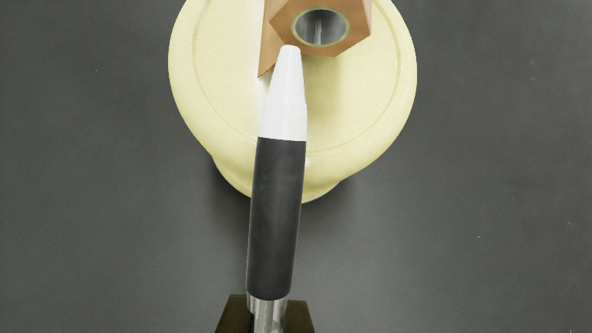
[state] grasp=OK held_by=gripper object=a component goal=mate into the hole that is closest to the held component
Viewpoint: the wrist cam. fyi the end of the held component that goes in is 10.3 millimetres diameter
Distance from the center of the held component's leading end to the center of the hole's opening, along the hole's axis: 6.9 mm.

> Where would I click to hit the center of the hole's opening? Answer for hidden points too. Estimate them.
[320, 28]

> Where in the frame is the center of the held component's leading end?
[290, 47]

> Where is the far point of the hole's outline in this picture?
[318, 44]

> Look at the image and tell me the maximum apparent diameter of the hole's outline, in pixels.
51 px

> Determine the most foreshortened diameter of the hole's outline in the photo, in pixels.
35 px

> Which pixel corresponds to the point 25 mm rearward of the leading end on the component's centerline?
[279, 167]

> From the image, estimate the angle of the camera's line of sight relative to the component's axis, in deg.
74°

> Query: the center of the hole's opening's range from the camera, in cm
6.5 cm

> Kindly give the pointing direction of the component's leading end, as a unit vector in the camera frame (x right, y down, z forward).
[0.10, -0.99, -0.14]

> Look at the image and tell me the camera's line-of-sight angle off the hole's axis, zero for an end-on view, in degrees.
52°

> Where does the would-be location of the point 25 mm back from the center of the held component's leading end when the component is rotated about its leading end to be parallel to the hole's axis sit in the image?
[281, 167]

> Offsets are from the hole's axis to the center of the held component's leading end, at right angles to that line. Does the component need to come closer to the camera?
No.

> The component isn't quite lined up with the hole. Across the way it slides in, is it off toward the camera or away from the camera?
toward

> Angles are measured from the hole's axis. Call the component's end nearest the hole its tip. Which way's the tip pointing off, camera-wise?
Toward the camera.

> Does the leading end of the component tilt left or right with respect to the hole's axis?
right

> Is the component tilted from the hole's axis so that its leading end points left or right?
right
